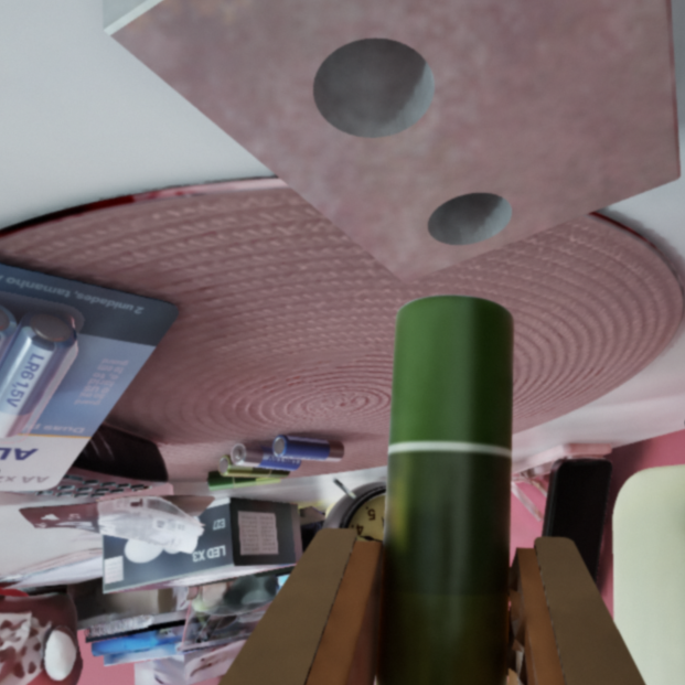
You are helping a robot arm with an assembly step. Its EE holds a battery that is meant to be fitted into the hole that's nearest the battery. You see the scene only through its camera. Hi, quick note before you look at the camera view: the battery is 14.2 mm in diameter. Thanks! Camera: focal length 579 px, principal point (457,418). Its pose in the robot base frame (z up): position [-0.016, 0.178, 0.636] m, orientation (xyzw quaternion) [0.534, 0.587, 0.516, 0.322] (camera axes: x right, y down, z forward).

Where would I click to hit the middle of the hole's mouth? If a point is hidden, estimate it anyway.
(374,92)

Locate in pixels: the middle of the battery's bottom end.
(455,304)

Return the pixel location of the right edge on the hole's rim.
(434,82)

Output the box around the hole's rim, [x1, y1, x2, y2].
[313, 38, 434, 137]

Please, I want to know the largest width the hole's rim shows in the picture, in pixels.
121

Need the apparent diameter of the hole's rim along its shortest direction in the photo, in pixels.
99

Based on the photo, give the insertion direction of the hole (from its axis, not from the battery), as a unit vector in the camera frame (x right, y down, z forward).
[-0.17, -0.95, 0.26]

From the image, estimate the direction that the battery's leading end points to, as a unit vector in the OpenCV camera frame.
[0.03, -0.98, 0.18]

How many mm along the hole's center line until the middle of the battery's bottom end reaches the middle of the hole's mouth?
33 mm

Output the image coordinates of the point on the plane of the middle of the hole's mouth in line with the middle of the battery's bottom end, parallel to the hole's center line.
(414,87)

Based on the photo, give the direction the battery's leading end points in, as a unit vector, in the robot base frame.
[-0.13, 0.18, -0.97]

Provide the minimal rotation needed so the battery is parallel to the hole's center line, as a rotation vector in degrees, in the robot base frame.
[-10, -8, 0]

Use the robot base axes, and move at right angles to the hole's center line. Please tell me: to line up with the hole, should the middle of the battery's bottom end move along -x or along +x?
+x

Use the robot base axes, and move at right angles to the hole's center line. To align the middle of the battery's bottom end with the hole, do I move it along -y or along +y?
-y

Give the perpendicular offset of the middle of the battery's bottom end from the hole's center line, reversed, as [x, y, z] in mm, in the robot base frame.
[1.2, -5.2, 0.0]

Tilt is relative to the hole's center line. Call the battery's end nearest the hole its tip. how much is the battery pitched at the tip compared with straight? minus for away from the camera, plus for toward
+5°
